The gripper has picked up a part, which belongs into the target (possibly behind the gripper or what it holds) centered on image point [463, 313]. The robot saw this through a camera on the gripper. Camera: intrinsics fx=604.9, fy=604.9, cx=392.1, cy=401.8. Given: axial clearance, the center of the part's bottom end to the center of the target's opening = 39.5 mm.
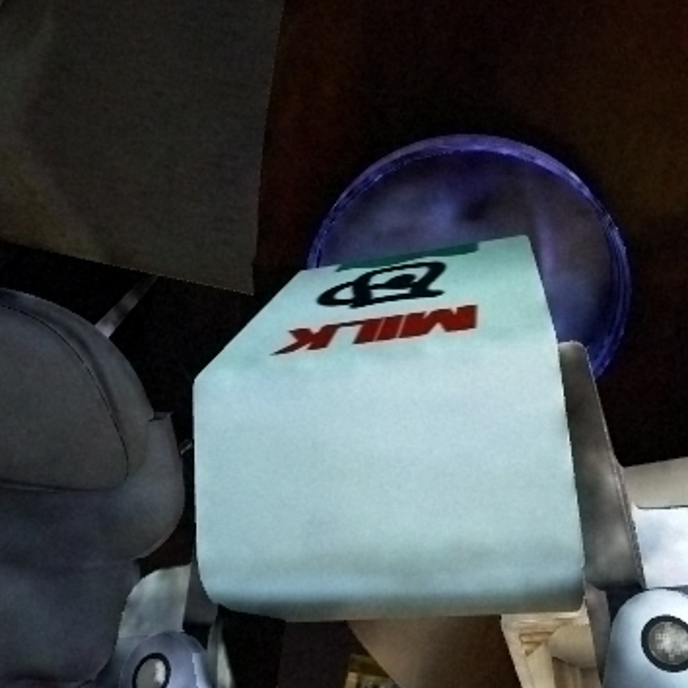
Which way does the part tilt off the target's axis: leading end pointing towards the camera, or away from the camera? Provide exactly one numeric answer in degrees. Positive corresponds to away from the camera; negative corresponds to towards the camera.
7

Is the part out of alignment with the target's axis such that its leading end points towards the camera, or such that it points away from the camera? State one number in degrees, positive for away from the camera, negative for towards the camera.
7

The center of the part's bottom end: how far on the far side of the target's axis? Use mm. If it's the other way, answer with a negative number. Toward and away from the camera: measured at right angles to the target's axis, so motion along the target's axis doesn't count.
-9

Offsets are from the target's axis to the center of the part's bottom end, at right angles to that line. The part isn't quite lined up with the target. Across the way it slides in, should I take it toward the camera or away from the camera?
away

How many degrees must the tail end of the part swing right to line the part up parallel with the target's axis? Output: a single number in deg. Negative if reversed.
2

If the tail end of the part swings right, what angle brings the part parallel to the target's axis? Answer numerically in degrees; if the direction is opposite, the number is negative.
2

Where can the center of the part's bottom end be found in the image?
[430, 356]

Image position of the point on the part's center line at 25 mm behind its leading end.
[421, 408]

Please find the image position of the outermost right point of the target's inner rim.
[625, 313]

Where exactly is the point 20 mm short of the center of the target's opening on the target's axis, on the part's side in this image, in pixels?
[464, 348]

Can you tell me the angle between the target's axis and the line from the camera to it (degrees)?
27

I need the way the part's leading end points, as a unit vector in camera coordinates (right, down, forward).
[0.12, -0.48, 0.87]

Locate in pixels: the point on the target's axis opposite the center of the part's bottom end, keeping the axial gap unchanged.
[465, 389]

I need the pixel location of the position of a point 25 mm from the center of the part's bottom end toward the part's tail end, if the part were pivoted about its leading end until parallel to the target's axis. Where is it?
[426, 421]

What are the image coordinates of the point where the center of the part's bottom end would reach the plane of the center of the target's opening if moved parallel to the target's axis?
[434, 284]

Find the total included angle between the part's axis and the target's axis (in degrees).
7
